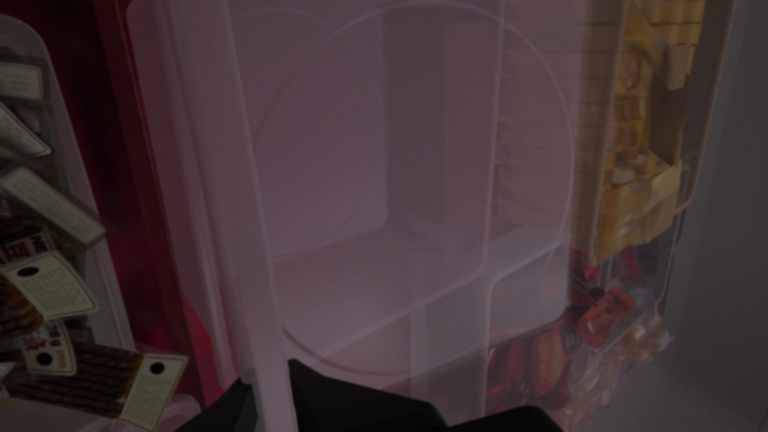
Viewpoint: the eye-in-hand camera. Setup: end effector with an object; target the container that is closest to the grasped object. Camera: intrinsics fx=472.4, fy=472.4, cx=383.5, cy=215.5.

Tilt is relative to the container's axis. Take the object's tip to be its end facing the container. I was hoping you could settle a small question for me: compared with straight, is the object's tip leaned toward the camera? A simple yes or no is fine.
No
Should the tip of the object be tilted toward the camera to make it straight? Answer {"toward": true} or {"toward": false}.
{"toward": true}
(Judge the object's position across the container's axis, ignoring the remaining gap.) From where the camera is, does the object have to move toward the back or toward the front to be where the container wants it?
back
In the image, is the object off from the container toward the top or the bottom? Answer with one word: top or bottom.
bottom
